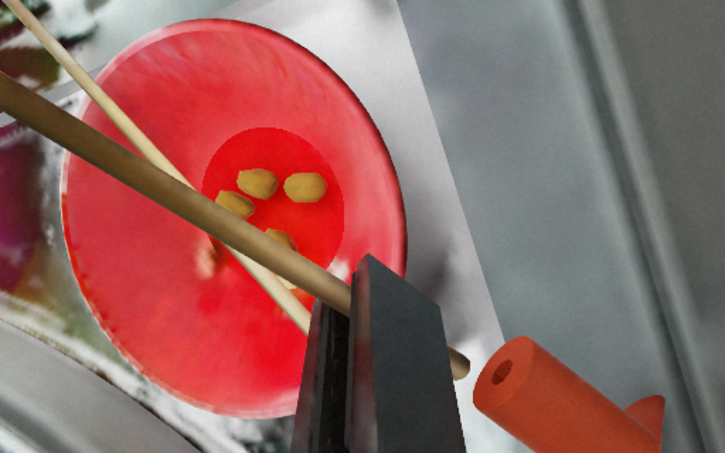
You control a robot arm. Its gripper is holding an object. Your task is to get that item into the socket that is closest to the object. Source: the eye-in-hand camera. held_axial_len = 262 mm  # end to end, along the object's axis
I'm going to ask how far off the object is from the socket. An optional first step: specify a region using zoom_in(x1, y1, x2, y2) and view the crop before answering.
zoom_in(410, 303, 560, 453)
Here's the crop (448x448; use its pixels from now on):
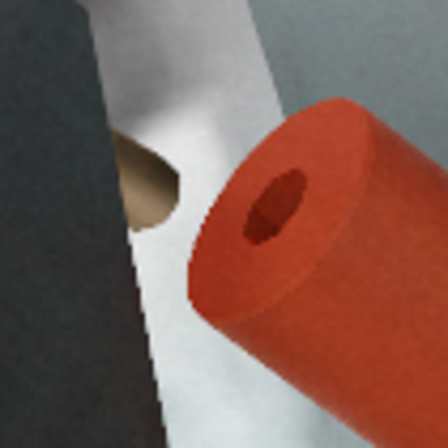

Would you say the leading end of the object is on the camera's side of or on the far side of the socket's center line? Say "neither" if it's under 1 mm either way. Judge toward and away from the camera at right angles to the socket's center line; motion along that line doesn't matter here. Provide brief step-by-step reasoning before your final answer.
Leading end at (160, 201), socket at (274, 206)
Gap along the axis ≈ 6.8 mm
Pushed straight in, it lands at (221, 247)
Its miss has a component of 18.7 px away from the camera
Scale that way ≈ 5.17 px/mm
Offset = 18.7 / 5.17 = 3.6 mm
Answer: far side

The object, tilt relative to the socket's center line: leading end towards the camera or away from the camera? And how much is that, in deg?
away, 17°

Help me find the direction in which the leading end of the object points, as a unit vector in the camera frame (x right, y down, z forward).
[0.74, 0.50, 0.46]

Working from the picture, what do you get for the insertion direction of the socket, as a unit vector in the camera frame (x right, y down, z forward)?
[0.78, 0.60, 0.17]

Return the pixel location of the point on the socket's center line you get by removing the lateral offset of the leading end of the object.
(212, 159)

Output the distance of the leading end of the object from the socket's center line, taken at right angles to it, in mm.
6.4 mm
